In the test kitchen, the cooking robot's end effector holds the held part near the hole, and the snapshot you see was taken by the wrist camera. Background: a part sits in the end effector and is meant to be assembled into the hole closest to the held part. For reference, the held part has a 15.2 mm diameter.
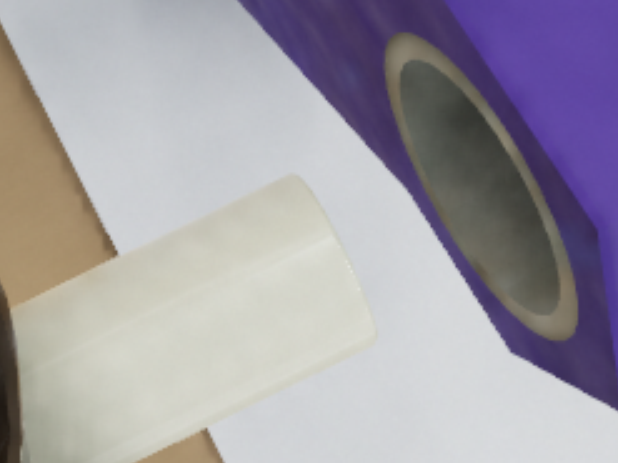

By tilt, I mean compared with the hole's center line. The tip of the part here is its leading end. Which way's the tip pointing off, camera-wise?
Toward the camera.

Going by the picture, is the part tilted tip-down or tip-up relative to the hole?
tip-down

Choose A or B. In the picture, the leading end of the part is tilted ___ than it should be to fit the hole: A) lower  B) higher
A

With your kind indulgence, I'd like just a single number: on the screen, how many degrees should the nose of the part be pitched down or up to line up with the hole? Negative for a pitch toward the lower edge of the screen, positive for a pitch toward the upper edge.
+3.1°

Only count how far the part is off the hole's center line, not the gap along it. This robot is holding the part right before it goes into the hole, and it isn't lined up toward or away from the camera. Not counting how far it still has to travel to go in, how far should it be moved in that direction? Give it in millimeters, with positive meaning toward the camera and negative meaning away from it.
+14.1 mm

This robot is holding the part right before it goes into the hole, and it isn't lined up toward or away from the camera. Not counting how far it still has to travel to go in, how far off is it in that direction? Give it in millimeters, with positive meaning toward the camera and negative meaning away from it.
-14.1 mm
